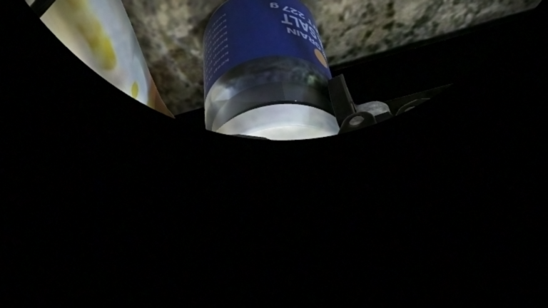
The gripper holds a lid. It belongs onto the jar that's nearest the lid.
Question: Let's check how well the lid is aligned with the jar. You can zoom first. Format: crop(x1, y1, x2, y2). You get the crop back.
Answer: crop(190, 30, 400, 240)
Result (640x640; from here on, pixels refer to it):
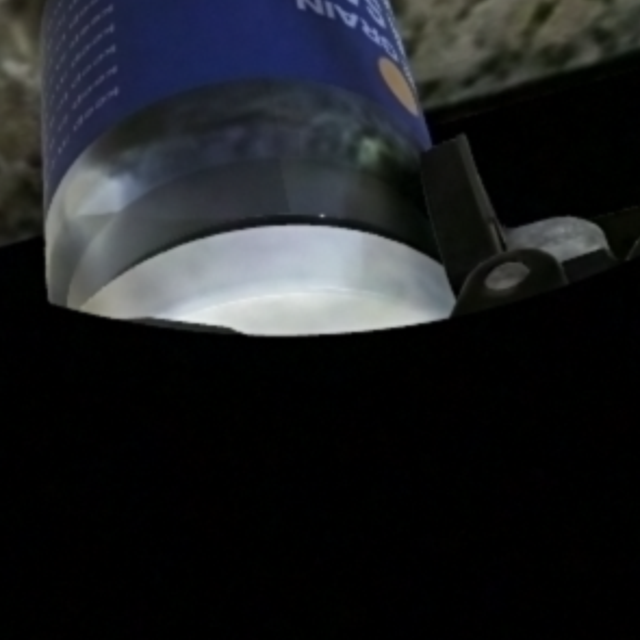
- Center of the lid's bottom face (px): (271, 395)
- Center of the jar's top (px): (268, 360)
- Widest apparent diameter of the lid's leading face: 453 px
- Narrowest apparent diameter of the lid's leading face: 300 px
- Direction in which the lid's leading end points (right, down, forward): [-0.11, -0.73, 0.67]
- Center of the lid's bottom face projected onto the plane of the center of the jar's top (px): (266, 362)

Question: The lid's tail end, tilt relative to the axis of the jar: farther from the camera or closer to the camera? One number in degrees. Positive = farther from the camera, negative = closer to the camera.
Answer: -3

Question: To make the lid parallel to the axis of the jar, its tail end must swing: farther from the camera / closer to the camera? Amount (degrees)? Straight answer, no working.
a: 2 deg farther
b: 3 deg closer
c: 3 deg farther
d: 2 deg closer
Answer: c

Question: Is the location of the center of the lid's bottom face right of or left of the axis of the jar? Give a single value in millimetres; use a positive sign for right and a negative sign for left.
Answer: -0.4

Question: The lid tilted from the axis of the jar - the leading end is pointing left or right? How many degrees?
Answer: Right, 1 deg

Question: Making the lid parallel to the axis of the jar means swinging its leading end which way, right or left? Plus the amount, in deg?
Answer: Left, 1 deg
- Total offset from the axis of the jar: 0.7 mm
